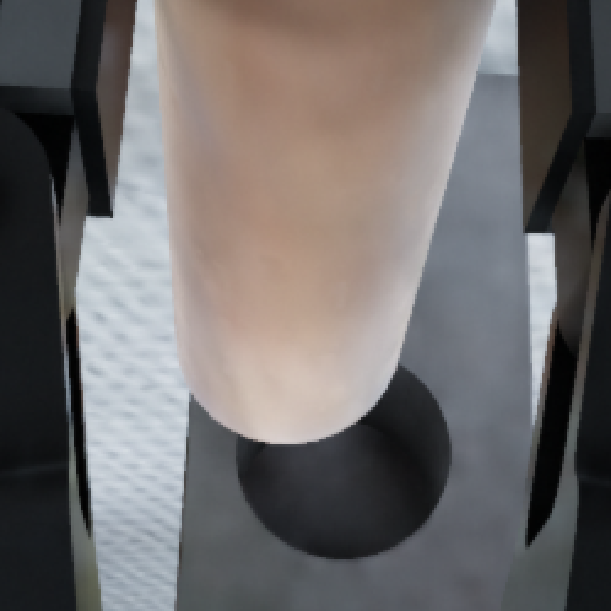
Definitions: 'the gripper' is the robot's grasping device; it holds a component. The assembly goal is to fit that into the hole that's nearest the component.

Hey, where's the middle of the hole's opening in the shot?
(344, 450)
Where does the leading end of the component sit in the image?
(288, 338)
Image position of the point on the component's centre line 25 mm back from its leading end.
(295, 275)
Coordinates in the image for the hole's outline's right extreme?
(450, 463)
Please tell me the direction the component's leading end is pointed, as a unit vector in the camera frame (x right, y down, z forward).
[-0.12, 0.51, 0.85]
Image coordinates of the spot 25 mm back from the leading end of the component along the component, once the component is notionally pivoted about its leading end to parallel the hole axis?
(294, 269)
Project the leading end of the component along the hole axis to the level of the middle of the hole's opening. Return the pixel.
(283, 394)
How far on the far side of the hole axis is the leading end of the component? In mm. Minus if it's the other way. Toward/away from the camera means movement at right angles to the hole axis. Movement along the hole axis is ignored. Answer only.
7.0
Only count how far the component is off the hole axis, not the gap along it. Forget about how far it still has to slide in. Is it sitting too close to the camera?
No
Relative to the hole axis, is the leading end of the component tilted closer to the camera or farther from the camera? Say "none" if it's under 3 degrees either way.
none
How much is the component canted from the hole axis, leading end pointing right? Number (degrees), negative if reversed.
0
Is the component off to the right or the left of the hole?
It's off to the left.
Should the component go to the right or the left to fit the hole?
It should go to the right.
